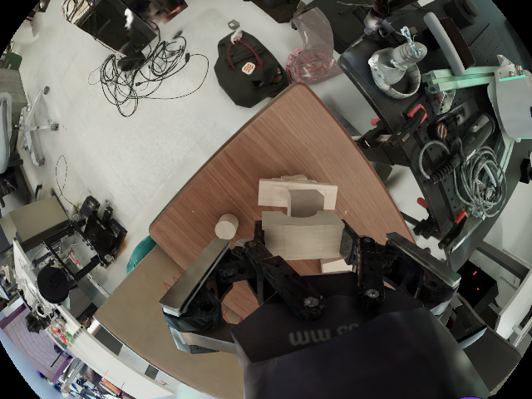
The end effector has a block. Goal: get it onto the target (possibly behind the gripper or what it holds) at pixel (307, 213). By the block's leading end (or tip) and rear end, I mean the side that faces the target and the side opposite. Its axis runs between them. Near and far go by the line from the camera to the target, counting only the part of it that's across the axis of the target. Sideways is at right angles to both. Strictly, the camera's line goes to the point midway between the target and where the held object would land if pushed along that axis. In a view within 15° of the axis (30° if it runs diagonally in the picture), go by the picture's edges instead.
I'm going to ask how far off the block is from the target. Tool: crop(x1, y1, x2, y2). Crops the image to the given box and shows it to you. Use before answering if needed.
crop(240, 160, 360, 280)
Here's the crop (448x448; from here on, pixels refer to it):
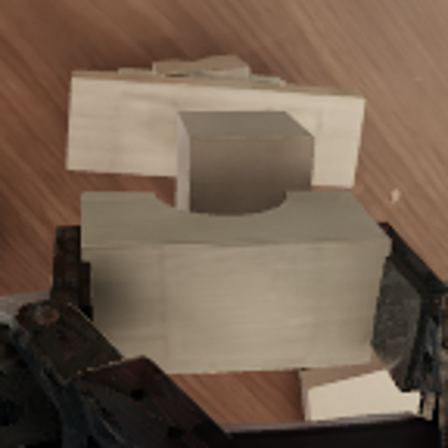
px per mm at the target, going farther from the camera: 4.1
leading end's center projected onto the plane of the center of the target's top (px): (213, 246)
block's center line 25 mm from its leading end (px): (234, 301)
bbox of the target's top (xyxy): [185, 135, 317, 262]
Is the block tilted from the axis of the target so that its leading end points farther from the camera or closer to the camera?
closer
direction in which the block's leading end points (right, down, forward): [-0.02, -0.29, 0.96]
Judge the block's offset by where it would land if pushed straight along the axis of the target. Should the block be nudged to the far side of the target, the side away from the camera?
No
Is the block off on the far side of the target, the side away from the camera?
Yes
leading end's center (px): (214, 250)
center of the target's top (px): (250, 199)
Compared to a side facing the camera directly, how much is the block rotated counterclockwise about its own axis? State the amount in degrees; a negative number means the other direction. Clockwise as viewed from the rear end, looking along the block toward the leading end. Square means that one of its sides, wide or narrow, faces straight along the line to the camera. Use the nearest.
-22.6
